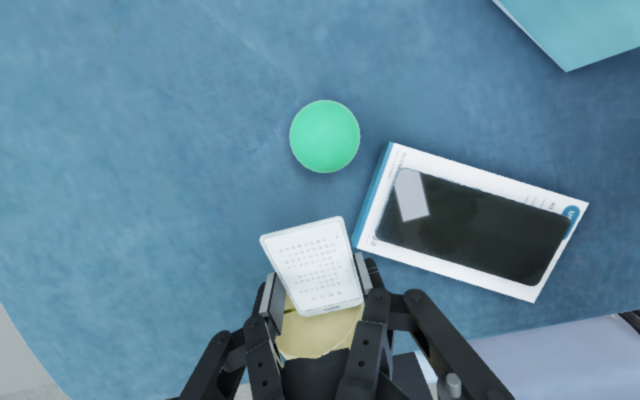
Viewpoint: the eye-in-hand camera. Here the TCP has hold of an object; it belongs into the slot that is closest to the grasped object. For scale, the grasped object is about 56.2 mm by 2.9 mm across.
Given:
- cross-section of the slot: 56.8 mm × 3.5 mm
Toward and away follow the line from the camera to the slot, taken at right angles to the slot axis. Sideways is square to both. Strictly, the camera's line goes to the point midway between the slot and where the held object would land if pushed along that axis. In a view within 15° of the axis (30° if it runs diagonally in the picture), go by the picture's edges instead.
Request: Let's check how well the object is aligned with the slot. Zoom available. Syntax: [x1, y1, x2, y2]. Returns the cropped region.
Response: [250, 200, 420, 370]
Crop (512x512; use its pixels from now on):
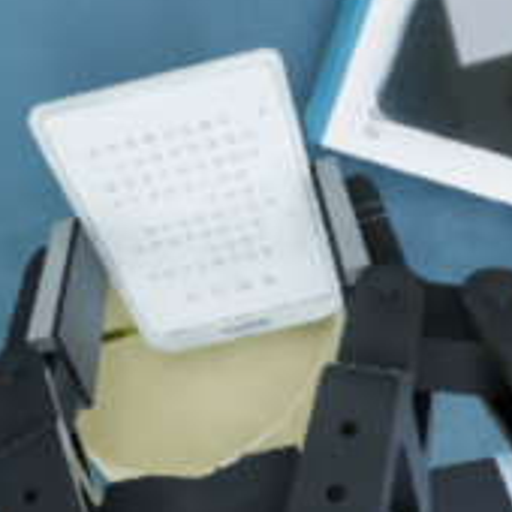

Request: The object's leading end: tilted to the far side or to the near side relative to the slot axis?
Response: Far side

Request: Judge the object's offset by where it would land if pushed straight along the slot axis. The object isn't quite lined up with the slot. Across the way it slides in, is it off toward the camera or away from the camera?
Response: toward

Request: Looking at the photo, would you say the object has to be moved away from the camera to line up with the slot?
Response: Yes

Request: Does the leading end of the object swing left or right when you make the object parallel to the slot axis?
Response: Right

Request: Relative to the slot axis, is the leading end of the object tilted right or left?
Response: Left

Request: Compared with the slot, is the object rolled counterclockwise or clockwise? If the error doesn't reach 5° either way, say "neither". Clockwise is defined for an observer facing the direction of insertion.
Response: neither

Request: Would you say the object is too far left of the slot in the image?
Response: No

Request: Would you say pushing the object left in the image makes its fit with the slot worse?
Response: No
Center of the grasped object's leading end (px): [248, 331]
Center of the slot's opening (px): [188, 315]
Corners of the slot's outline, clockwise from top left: [100, 333], [278, 287], [279, 297], [99, 344]
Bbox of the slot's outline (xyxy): [99, 287, 279, 344]
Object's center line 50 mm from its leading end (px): [203, 217]
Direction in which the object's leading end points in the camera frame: [0.25, 0.81, 0.54]
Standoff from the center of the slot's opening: 2.3 mm
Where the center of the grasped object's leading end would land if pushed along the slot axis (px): [250, 336]
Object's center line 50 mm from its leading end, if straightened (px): [190, 216]
